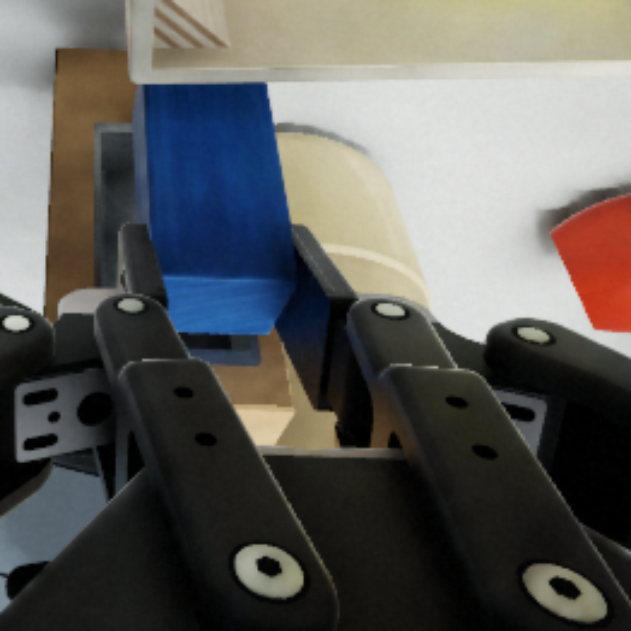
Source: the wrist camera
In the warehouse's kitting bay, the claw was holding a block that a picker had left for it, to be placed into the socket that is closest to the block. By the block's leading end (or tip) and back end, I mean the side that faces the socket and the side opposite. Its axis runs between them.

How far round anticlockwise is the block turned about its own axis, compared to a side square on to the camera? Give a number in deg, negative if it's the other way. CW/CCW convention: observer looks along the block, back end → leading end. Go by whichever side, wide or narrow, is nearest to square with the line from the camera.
+19
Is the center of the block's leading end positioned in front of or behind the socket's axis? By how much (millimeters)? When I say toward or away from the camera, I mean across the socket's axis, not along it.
2.4 mm behind
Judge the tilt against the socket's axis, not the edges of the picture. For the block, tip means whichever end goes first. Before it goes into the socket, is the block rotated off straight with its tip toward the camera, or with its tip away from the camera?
It's rotated with its tip away from the camera.
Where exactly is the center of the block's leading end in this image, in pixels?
(194, 217)
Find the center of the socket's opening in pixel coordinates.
(167, 228)
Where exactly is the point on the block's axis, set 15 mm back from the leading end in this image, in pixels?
(203, 185)
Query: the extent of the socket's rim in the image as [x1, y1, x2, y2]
[100, 131, 251, 351]
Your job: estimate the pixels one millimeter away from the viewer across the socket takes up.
3.2
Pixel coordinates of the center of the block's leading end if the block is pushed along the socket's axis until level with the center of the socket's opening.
(191, 226)
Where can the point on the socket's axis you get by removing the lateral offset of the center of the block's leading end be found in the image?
(169, 218)
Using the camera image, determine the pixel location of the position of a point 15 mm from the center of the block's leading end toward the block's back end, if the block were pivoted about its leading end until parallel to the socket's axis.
(204, 179)
